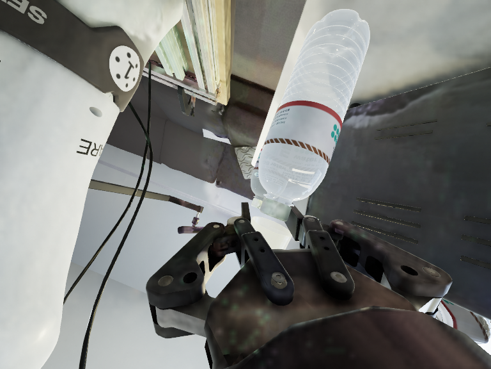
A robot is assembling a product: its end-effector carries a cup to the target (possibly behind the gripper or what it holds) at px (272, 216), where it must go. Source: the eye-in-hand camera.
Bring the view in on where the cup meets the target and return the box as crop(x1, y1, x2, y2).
crop(230, 190, 330, 290)
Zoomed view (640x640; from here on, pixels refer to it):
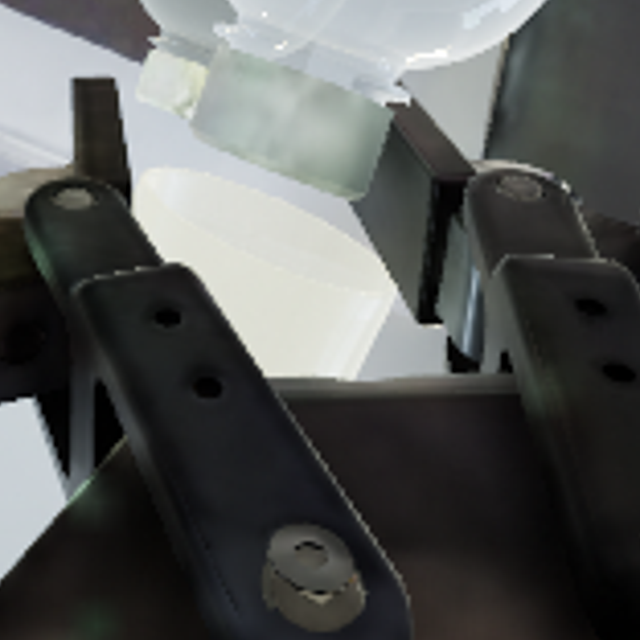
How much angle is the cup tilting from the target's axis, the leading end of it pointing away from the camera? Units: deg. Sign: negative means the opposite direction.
-9
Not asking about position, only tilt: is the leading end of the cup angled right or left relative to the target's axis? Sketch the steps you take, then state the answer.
Leading end at [267, 224]
10 mm back along its center line: [242, 287]
If it were straight, that would be at [243, 290]
The difference has a component of 2.0 px left
At about 7.11 px/mm, that's 2.0 / 7.11 = 0.3 mm
Its rear end leans asin(0.3 / 10) = 2° that way, so its leading end points right
=> Right
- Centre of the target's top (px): [272, 169]
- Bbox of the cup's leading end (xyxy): [140, 165, 399, 295]
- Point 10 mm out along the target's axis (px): [248, 234]
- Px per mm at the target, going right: 7.0
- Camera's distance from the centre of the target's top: 15.8 cm
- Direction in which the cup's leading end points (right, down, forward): [0.35, -0.93, -0.07]
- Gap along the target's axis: 7.7 mm
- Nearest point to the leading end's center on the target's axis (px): [254, 219]
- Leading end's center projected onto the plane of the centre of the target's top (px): [285, 174]
